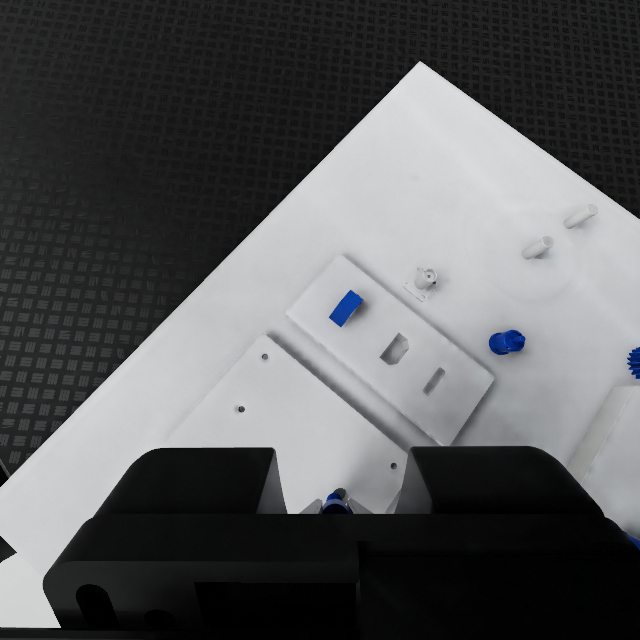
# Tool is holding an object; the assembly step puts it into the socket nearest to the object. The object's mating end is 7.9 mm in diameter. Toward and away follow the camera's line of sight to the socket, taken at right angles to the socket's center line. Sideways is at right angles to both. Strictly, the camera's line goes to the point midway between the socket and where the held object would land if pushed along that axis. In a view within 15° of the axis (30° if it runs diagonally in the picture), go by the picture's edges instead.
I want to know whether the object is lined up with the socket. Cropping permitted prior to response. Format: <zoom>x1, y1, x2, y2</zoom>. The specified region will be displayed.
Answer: <zoom>290, 440, 390, 540</zoom>
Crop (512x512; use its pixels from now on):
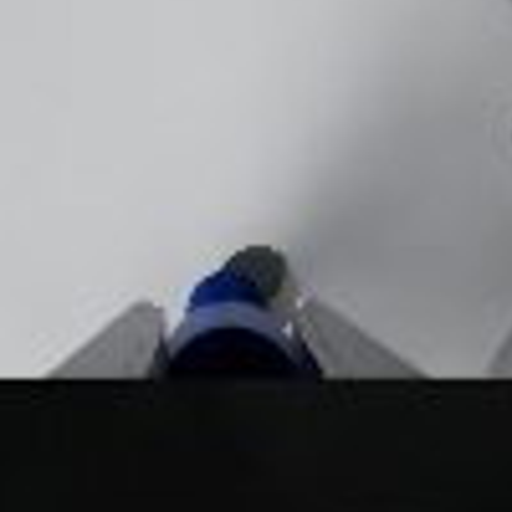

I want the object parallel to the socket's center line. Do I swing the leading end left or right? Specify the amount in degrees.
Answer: Left, 4.5 degrees

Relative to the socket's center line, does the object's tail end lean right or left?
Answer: Left

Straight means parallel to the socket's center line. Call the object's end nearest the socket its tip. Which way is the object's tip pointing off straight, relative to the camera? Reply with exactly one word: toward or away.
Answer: away

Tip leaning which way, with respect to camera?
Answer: Away from the camera.
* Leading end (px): (226,313)
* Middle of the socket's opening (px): (258,292)
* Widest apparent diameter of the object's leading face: 90 px
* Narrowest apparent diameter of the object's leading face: 81 px
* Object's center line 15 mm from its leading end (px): (229,361)
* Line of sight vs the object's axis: 14.4 degrees
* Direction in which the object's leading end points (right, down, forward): [0.03, 0.25, 0.97]
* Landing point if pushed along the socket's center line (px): (220,296)
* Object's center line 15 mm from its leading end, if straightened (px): (246,368)
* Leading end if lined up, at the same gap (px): (265,308)
